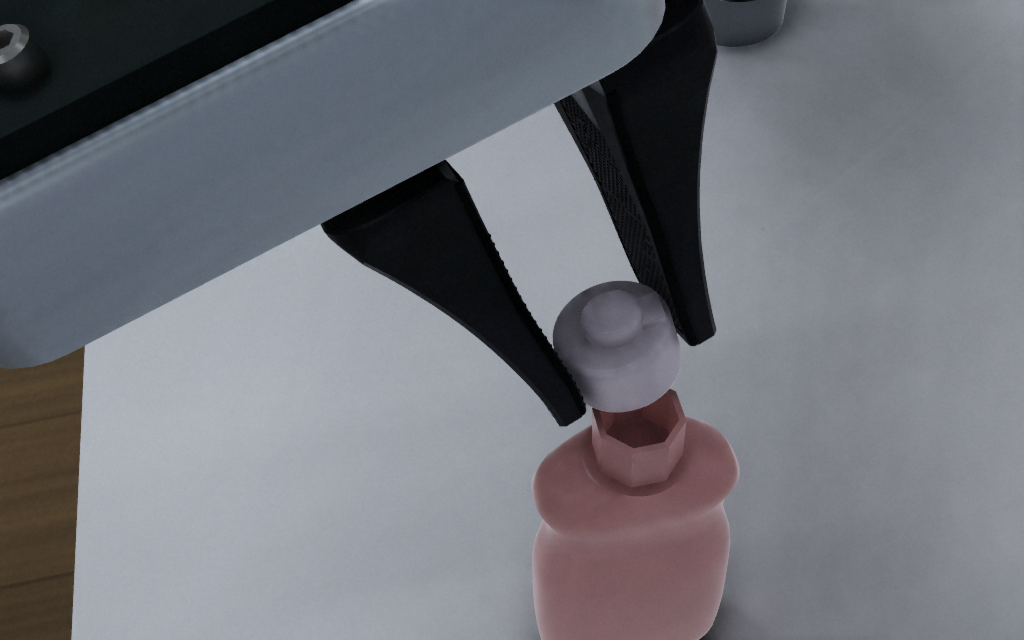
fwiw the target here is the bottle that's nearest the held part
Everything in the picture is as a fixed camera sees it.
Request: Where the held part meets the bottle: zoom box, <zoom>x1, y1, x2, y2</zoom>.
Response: <zoom>480, 250, 700, 470</zoom>
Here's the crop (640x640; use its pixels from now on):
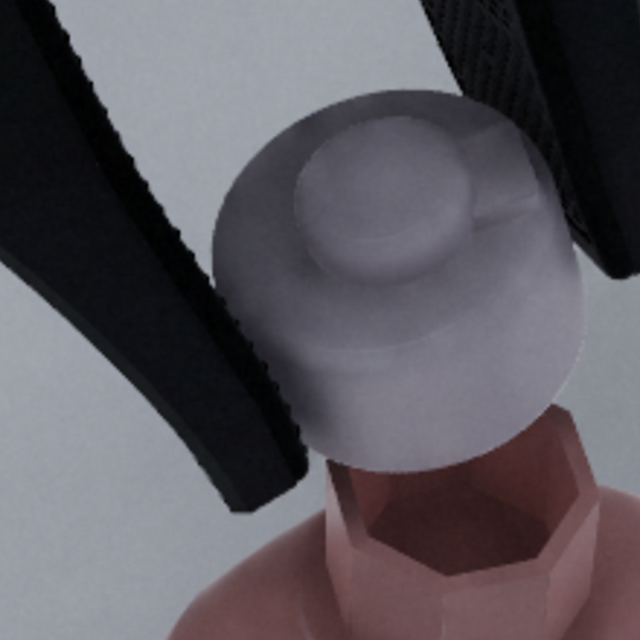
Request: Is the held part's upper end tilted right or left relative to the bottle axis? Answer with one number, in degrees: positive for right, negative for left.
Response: -13.4
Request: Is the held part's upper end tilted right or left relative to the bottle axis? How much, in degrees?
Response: 13.4 degrees left
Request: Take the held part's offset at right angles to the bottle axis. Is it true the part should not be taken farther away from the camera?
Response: Yes
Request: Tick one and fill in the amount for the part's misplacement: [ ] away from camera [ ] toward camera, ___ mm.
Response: Away from camera, 9.4 mm
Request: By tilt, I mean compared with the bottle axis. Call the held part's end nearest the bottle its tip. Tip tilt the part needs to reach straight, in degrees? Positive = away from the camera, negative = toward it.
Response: -1.9°
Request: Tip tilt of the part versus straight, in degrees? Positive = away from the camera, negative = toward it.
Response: +1.9°
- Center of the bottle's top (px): [462, 479]
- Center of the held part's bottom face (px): [421, 336]
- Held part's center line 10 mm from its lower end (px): [392, 257]
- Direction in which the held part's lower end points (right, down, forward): [0.29, 0.60, 0.75]
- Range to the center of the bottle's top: 24.5 cm
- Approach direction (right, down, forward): [0.06, 0.63, 0.77]
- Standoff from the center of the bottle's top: 4.9 mm
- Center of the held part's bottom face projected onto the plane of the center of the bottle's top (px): [420, 374]
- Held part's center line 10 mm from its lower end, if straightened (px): [424, 252]
